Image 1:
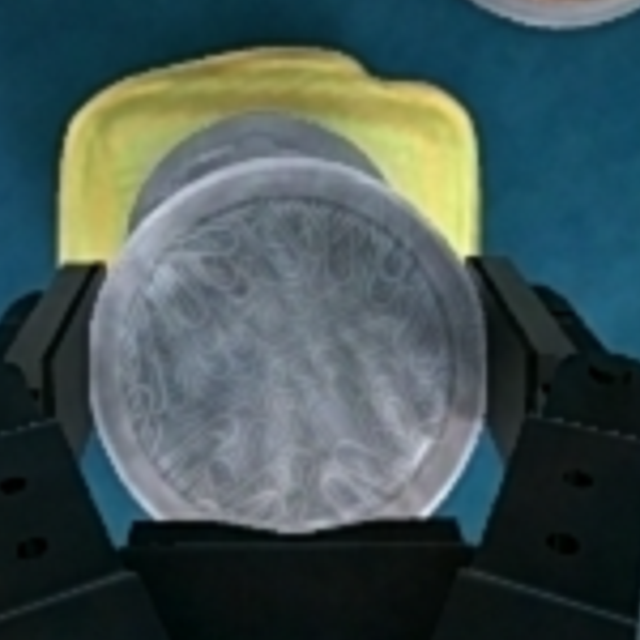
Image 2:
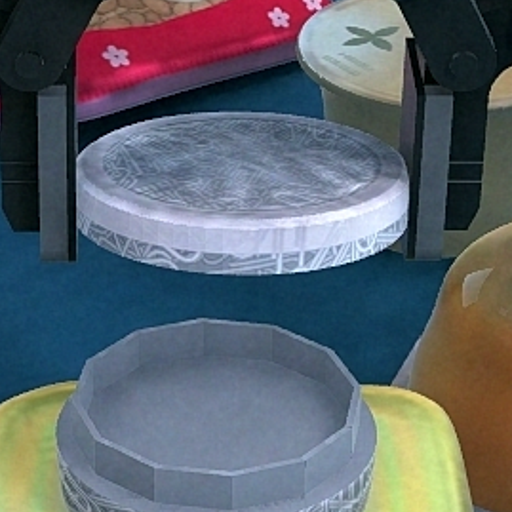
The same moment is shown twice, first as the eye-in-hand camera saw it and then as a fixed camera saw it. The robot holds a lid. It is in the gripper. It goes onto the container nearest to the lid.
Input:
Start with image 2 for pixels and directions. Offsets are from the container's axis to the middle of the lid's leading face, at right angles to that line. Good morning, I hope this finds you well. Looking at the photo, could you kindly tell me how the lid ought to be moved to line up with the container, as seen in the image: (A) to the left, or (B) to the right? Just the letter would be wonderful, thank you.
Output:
A
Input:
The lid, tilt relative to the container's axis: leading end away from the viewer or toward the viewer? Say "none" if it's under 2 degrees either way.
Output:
toward
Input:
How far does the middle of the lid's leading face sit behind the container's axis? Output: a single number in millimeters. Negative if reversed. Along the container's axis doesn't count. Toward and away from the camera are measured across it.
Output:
0.5
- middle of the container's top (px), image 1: [265, 268]
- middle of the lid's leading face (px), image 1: [286, 346]
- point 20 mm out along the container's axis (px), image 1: [264, 304]
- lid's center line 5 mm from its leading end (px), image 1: [287, 355]
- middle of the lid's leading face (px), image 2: [241, 212]
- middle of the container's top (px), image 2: [217, 393]
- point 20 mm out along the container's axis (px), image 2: [218, 304]
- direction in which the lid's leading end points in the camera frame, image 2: [-0.02, 0.94, 0.33]
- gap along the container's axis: 39.5 mm
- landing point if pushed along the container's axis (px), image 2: [238, 391]
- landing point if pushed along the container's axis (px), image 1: [284, 266]
